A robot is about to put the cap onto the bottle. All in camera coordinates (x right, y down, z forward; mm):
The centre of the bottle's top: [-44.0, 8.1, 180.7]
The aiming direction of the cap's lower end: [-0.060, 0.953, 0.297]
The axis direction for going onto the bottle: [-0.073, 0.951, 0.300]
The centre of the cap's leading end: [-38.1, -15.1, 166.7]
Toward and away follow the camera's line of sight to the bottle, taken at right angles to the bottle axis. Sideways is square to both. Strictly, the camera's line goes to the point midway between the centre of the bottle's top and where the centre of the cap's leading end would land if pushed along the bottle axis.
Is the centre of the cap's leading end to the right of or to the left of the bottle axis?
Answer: right
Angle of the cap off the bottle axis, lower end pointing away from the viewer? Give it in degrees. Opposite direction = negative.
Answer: 0
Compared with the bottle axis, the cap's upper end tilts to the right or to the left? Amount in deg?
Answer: left, 1 deg
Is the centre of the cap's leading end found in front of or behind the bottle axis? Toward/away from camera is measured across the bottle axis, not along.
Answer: in front
